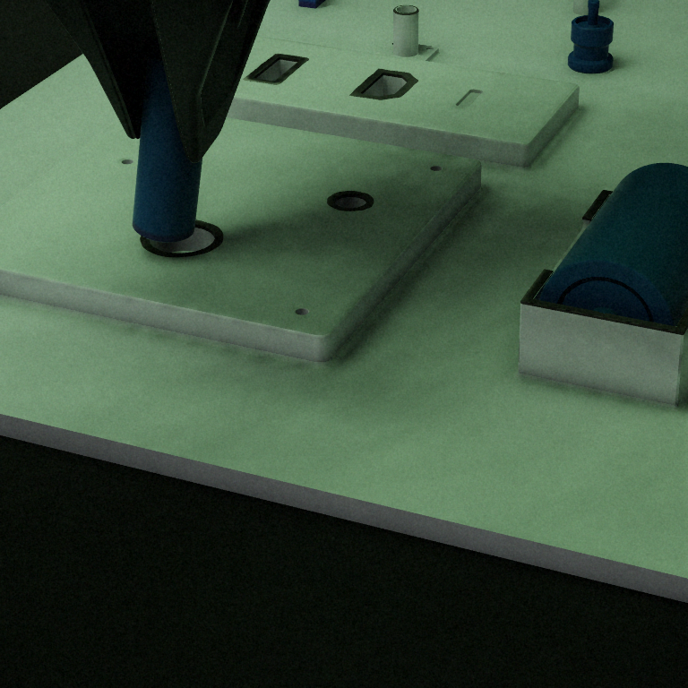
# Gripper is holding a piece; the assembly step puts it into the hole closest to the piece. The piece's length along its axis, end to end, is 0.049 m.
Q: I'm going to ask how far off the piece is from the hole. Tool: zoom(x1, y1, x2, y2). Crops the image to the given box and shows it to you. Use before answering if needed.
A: zoom(60, 90, 310, 340)
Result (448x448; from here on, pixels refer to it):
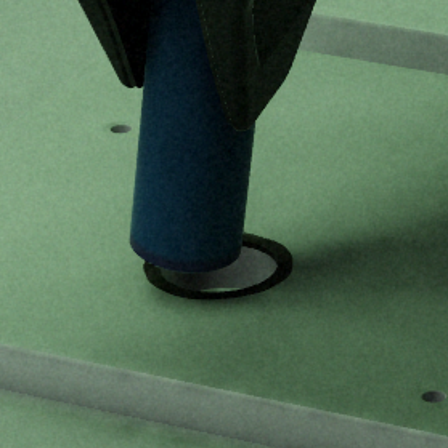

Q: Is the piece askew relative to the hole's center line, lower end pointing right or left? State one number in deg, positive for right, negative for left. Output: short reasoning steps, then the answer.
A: Lower end at [185, 246]
30 mm back along its center line: [204, 60]
If it were straight, that would be at [173, 53]
The difference has a component of 30.8 px right
At about 7.23 px/mm, that's 30.8 / 7.23 = 4.3 mm
Its top leans asin(4.3 / 30) = 8° that way, so its lower end points left
=> -8

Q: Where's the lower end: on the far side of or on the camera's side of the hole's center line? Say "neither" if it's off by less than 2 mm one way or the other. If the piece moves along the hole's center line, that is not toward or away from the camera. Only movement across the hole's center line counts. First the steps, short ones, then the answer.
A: Lower end at [185, 246], hole at [218, 265]
Gap along the axis ≈ 6.4 mm
Pushed straight in, it lands at [187, 286]
Its miss has a component of 19.5 px towards the camera
Scale that way ≈ 3.09 px/mm
Offset = 19.5 / 3.09 = 6.3 mm
=> Camera's side

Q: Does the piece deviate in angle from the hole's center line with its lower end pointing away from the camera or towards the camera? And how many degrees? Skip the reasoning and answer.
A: 4 degrees away
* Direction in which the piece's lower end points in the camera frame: [-0.14, 0.83, 0.54]
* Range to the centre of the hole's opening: 50.5 cm
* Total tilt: 9 degrees
